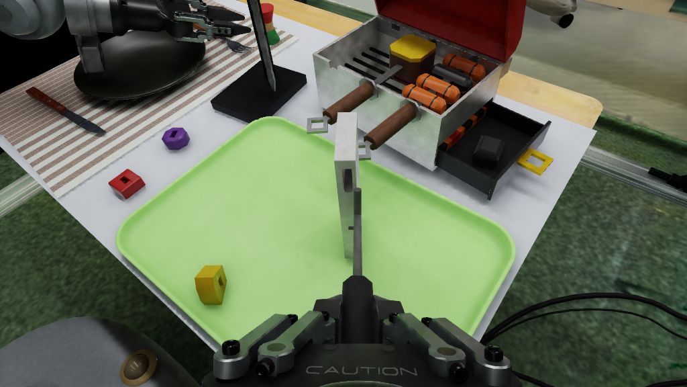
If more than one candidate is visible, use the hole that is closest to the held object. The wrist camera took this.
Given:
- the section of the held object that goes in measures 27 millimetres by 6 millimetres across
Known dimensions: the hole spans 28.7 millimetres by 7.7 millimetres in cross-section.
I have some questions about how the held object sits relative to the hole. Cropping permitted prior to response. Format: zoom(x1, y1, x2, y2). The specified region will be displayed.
zoom(220, 100, 430, 310)
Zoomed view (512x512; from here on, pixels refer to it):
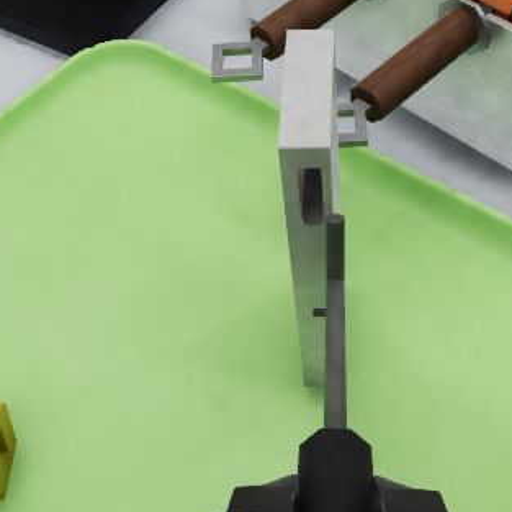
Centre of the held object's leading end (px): (335, 250)
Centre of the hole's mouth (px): (311, 197)
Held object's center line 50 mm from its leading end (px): (335, 332)
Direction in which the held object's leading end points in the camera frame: [0.03, -0.44, 0.90]
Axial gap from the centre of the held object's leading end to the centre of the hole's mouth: 14.3 mm
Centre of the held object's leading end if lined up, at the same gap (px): (309, 231)
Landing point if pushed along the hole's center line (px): (336, 217)

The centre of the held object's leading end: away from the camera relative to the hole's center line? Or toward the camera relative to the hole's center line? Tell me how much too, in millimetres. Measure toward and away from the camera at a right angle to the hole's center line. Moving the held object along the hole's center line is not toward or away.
Away, 9.5 mm

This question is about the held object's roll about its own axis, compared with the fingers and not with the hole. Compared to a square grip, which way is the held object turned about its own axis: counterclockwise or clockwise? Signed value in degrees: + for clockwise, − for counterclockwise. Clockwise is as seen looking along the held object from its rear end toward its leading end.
-1

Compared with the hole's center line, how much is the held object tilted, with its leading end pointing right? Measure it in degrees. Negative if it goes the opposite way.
0

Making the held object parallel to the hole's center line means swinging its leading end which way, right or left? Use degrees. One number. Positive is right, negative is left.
0

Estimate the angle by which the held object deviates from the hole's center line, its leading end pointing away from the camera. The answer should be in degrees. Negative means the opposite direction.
+25

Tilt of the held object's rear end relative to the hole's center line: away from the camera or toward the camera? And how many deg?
Toward, 25 degrees

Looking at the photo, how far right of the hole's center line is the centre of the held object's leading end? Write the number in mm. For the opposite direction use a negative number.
+8.6

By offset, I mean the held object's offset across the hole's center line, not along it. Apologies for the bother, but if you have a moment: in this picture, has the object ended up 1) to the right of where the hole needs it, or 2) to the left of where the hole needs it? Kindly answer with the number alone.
1
